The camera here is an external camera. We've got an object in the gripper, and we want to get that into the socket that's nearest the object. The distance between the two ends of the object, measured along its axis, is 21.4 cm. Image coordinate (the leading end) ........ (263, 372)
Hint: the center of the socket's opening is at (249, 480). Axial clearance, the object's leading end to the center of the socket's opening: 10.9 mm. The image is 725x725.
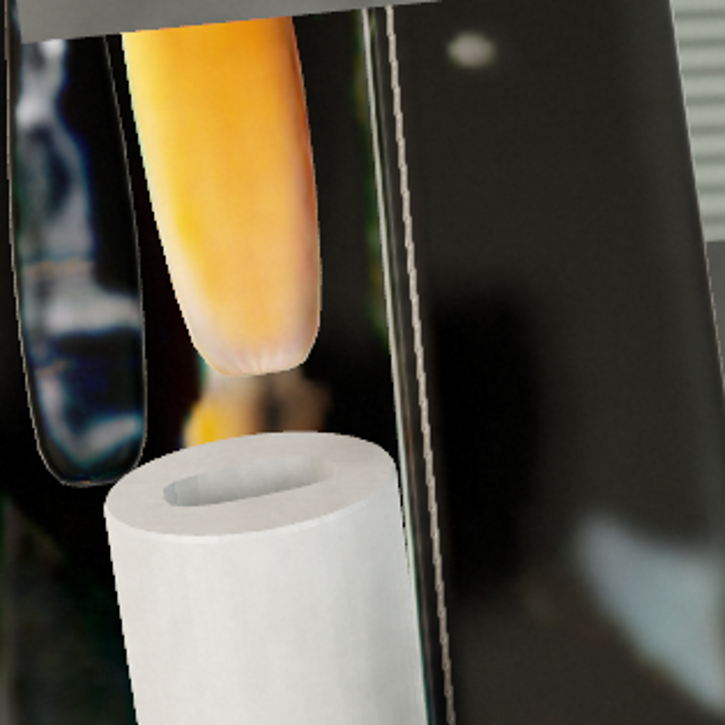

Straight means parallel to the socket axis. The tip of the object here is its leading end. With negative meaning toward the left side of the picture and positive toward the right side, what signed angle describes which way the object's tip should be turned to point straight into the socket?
-2.2°
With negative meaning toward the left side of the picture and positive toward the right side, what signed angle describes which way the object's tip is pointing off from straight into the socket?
+2.2°
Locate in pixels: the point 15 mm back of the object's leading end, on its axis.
(238, 226)
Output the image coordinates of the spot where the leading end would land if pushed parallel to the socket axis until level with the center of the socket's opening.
(277, 474)
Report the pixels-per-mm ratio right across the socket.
9.9
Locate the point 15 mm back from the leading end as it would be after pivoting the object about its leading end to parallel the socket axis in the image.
(244, 228)
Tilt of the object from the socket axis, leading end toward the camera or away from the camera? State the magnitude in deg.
13.3 degrees toward
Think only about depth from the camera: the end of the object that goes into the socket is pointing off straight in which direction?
Toward the camera
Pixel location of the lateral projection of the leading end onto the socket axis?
(235, 378)
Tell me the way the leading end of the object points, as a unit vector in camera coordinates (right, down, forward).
[0.17, 0.99, 0.01]
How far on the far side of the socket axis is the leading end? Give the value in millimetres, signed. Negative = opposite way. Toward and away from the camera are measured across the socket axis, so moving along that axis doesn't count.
+0.6
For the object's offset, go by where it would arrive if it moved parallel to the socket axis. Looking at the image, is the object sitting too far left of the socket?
No
